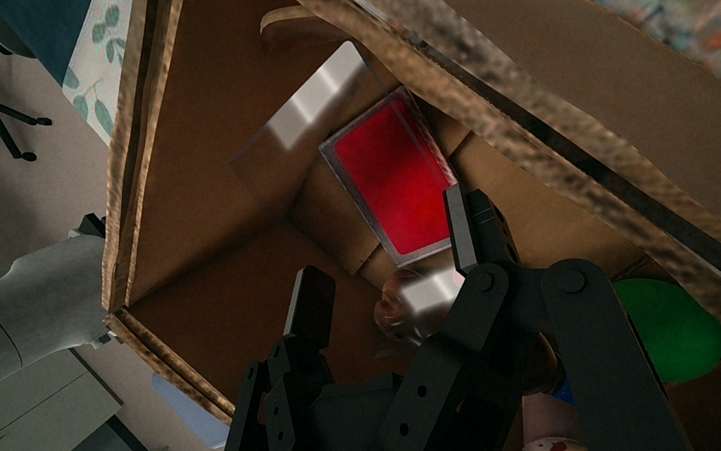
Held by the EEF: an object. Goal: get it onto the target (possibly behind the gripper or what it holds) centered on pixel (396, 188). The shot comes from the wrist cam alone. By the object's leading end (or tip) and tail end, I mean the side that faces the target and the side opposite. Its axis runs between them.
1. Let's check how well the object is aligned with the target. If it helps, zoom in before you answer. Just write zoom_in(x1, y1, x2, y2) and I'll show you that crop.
zoom_in(140, 0, 560, 420)
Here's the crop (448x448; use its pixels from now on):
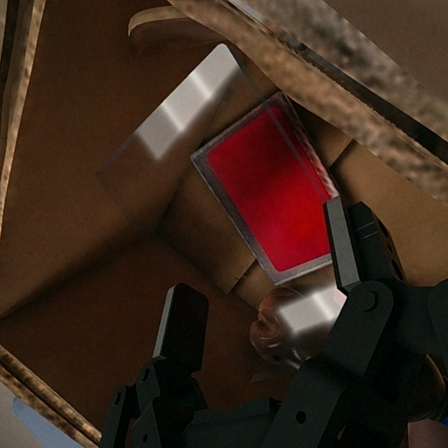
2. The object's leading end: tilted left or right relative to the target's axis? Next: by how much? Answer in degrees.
Right, 4°
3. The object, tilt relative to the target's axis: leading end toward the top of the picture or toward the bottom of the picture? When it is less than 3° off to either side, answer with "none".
none
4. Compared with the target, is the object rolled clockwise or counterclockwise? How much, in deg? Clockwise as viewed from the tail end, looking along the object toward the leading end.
Counterclockwise, 2°
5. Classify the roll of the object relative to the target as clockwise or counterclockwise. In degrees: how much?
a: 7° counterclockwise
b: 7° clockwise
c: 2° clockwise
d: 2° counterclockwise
d
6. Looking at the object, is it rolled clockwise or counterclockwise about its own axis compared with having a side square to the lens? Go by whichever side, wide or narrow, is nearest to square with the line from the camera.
Clockwise
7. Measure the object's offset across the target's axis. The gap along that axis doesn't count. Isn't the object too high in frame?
Yes
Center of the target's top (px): [273, 201]
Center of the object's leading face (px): [238, 244]
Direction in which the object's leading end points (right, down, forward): [0.41, -0.37, 0.83]
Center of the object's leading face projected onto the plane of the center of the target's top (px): [287, 191]
